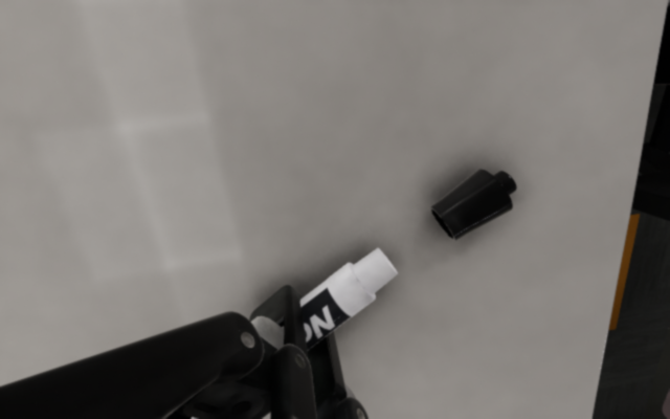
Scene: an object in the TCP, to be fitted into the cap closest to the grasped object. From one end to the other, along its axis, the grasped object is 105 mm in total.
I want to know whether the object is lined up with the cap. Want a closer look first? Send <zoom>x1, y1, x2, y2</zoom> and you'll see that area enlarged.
<zoom>290, 160, 500, 370</zoom>
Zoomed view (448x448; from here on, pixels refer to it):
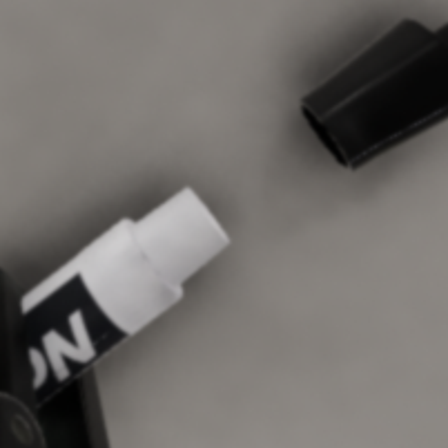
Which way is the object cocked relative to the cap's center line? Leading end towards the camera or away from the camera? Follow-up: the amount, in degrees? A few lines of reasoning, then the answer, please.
Leading end at x=208, y=214
30 mm back along its center line: x=76, y=315
If it were straight, that would be at x=69, y=307
The difference has a component of 1.2 px away from the camera
At about 1.59 px/mm, that's 1.2 / 1.59 = 0.8 mm
Its rear end leans asin(0.8 / 30) = 2° that way, so its leading end points towards the camera
So: 2 degrees towards
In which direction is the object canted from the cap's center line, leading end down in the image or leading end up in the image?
Up
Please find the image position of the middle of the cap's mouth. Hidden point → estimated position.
x=324, y=136
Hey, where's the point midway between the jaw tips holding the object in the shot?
x=6, y=340
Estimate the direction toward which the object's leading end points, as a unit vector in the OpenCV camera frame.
[0.78, -0.62, -0.11]
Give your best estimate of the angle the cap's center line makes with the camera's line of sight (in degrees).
82
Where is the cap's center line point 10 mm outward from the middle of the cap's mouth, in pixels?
x=276, y=168
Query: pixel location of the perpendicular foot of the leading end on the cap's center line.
x=208, y=213
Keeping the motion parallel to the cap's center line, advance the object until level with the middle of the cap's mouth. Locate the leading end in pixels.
x=326, y=135
